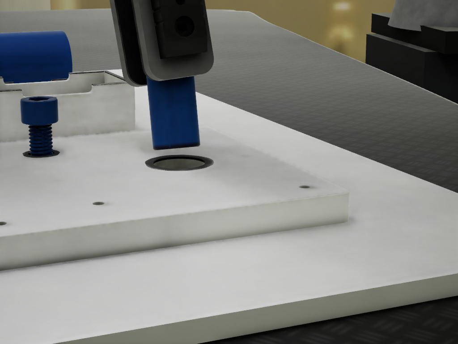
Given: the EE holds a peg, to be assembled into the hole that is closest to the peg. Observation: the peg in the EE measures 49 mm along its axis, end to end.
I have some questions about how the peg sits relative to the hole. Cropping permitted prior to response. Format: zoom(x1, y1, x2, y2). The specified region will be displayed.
zoom(80, 60, 240, 220)
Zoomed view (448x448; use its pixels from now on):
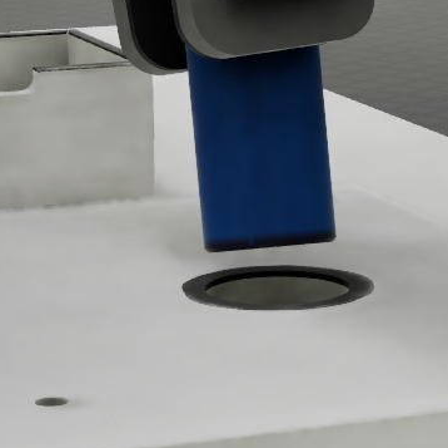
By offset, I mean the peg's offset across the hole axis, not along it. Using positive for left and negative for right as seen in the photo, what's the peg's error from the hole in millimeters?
+0.7 mm
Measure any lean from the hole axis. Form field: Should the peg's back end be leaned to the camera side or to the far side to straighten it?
The back end should be leaned 13° to the camera side.
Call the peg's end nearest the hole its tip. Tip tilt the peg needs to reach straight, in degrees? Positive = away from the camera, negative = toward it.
+13°
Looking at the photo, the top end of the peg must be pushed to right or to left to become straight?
right
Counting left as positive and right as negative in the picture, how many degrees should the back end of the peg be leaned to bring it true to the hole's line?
-4°
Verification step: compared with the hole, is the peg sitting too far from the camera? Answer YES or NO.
YES
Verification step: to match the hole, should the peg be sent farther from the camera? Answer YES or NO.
NO
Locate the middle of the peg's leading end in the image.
[270, 247]
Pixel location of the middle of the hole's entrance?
[277, 287]
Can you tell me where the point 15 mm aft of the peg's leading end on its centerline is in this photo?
[259, 119]
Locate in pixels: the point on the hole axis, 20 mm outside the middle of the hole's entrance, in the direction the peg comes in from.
[275, 118]
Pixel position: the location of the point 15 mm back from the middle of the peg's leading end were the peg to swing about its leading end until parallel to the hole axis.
[269, 121]
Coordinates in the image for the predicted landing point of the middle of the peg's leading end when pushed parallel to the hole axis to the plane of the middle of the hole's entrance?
[271, 283]
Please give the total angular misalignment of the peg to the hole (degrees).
14
